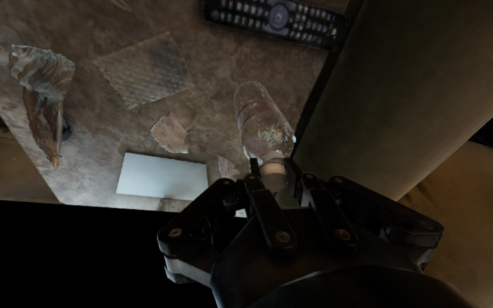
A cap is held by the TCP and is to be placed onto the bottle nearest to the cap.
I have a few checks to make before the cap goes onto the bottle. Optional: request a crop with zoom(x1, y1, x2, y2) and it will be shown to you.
zoom(220, 140, 320, 240)
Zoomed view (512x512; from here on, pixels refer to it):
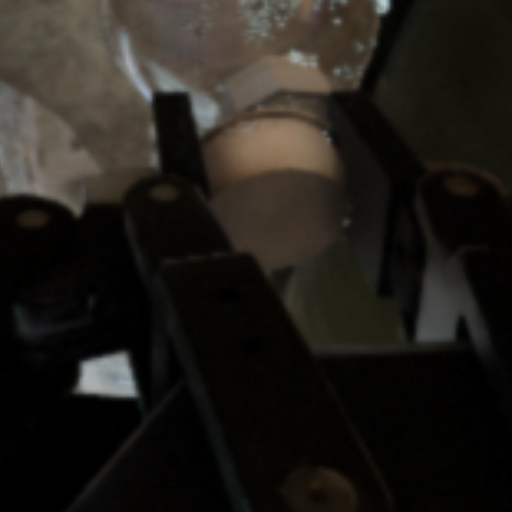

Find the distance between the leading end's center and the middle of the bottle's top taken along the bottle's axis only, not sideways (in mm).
11.5

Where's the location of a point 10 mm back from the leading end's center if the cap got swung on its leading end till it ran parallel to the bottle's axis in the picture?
(273, 206)

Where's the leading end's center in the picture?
(260, 167)

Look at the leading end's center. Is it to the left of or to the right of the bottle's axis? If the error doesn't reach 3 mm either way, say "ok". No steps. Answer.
Left

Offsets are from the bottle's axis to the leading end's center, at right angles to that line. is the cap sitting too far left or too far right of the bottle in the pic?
too far left

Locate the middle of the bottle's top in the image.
(285, 136)

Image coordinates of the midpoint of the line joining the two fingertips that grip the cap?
(255, 139)

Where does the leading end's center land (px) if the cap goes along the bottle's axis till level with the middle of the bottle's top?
(247, 126)

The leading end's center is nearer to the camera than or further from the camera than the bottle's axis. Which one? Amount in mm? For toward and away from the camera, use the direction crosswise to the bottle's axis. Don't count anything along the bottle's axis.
5.8 mm nearer

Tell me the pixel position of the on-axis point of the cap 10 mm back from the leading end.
(272, 206)

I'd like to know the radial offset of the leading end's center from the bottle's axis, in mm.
8.7
